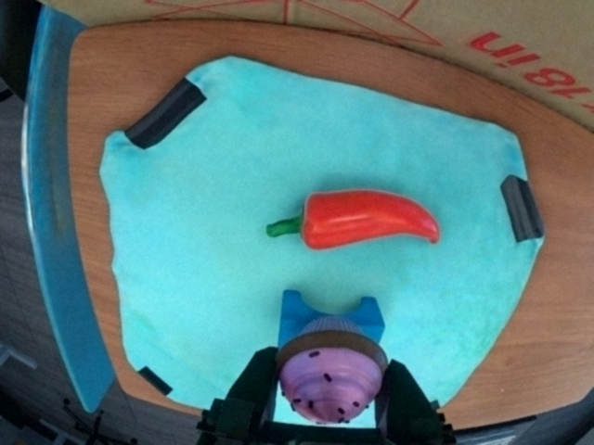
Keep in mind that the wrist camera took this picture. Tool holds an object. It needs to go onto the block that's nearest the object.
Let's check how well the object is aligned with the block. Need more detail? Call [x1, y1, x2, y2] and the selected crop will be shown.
[210, 215, 440, 445]
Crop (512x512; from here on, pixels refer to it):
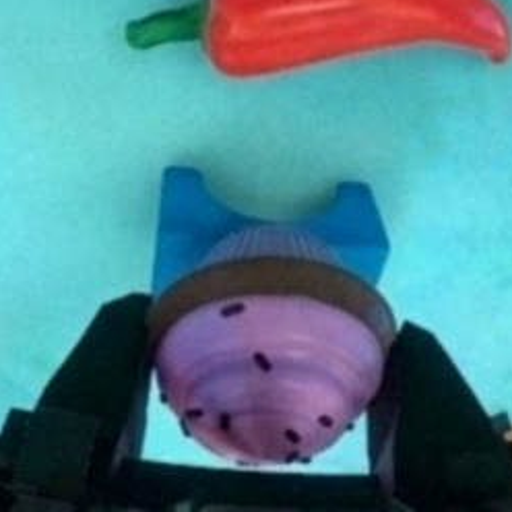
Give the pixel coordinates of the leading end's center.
[272, 271]
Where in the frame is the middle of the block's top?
[269, 285]
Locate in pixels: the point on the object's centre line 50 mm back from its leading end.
[265, 457]
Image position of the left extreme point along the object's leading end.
[205, 273]
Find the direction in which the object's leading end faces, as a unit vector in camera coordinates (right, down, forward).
[0.11, -0.38, 0.92]
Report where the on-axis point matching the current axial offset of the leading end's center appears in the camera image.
[272, 313]
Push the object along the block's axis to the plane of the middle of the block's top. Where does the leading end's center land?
[269, 243]
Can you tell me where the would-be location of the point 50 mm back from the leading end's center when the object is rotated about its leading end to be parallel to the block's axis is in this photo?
[286, 456]
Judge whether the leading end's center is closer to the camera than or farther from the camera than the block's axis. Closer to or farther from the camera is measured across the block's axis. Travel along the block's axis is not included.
Closer
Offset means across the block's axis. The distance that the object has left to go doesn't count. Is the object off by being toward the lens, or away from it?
Toward the lens, 15 mm.
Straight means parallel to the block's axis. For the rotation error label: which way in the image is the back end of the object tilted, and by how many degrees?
Left, 4°
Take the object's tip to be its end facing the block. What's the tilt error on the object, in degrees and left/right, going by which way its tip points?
4° right
